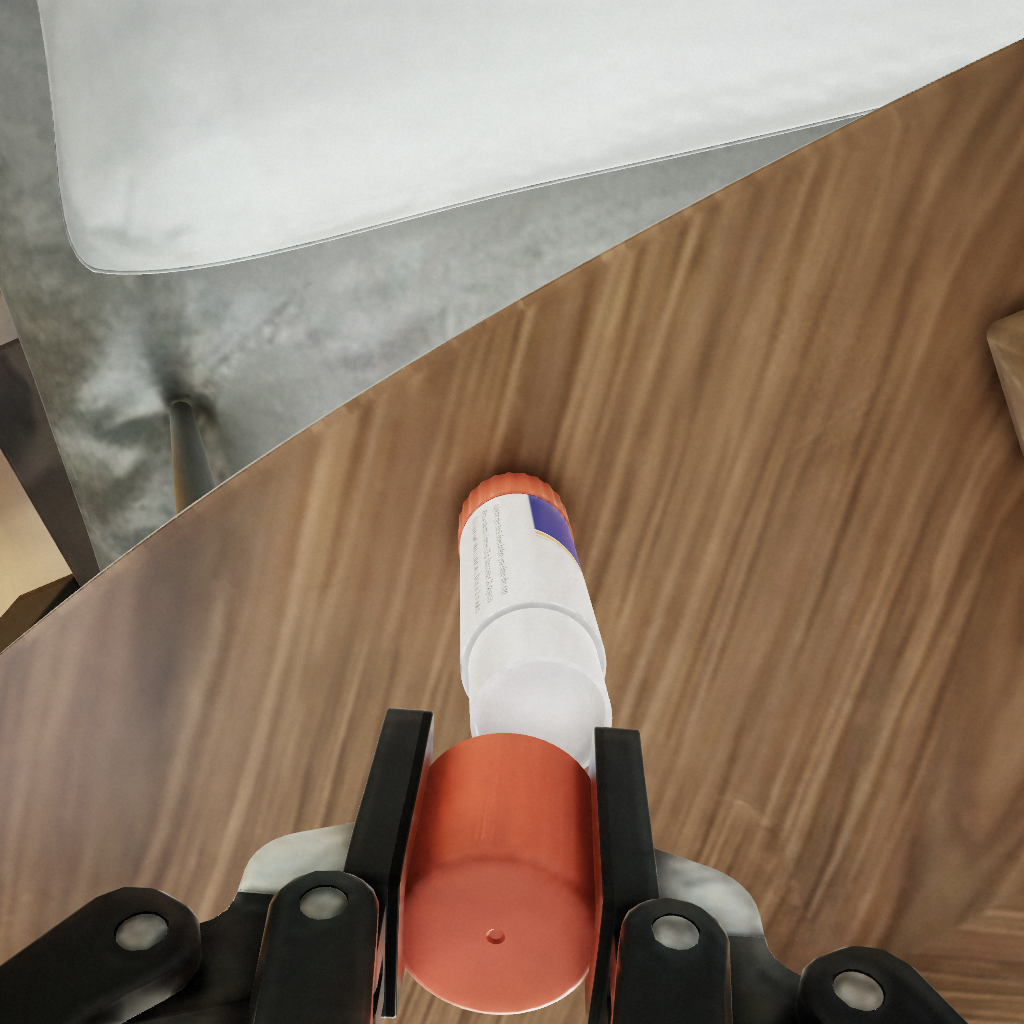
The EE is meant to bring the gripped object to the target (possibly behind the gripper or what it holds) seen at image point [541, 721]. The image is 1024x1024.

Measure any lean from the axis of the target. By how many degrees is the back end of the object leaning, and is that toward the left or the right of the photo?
6°, toward the left.
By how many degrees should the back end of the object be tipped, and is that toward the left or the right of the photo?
6°, toward the right.
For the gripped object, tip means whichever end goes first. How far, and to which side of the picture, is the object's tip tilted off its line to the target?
6° to the right
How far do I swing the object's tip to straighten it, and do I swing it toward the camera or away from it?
2°, away from the camera
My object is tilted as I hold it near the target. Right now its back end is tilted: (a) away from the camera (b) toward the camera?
a
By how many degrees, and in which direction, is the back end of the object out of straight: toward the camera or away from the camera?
2°, away from the camera
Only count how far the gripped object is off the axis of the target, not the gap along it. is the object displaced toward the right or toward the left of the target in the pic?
toward the left
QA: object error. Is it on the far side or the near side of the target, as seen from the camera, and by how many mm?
Far side, 3 mm
